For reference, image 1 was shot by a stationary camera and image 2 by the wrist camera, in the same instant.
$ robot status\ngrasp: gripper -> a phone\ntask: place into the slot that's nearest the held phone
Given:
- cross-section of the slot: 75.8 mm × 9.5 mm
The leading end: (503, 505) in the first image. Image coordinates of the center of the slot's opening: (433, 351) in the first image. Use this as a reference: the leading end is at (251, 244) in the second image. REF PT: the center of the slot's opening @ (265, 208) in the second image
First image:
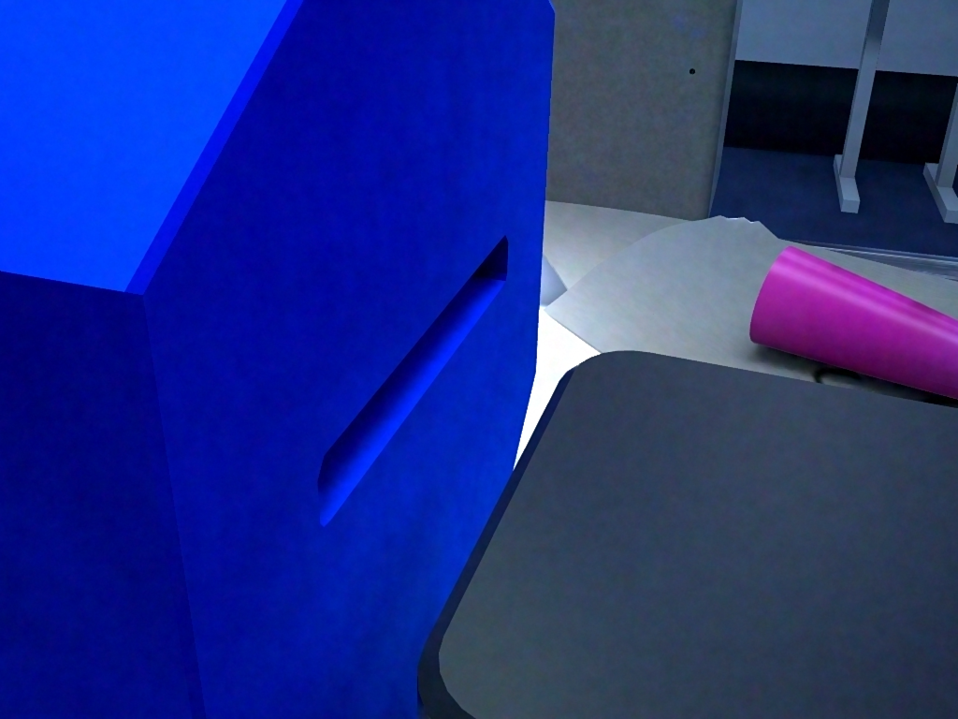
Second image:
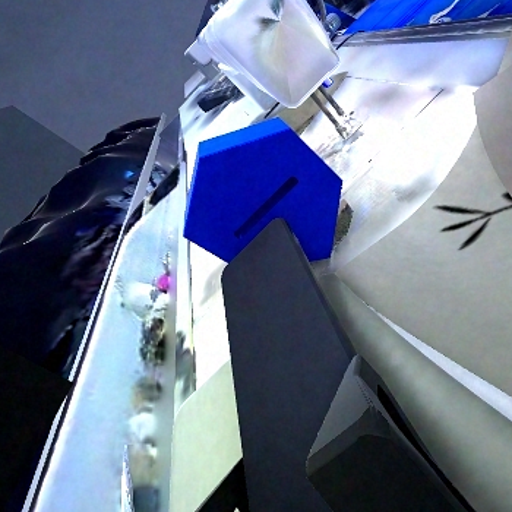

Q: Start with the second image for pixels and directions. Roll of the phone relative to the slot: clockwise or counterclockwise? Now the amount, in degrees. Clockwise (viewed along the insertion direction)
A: Counterclockwise, 1.2°

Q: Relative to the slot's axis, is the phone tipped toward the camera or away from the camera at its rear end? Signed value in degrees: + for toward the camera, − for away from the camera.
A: -1.1

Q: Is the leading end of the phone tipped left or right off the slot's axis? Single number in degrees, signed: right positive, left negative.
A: -0.3

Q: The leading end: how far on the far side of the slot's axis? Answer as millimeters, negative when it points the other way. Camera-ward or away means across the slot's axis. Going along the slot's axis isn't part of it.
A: +16.5

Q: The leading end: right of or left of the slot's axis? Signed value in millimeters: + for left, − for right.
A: +21.6

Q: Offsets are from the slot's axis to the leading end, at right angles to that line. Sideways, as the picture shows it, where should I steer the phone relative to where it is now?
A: Further right

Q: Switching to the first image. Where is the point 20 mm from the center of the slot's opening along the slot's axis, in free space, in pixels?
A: (568, 374)

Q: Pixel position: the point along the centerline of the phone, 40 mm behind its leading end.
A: (852, 585)

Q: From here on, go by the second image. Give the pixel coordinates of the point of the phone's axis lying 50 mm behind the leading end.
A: (265, 293)

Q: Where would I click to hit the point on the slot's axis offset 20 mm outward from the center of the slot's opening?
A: (271, 221)

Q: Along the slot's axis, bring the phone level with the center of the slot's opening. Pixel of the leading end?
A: (247, 230)

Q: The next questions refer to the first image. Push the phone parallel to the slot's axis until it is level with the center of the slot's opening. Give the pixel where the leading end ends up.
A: (359, 475)

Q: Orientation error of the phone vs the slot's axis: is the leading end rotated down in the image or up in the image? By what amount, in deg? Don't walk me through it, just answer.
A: Up, 1.1°
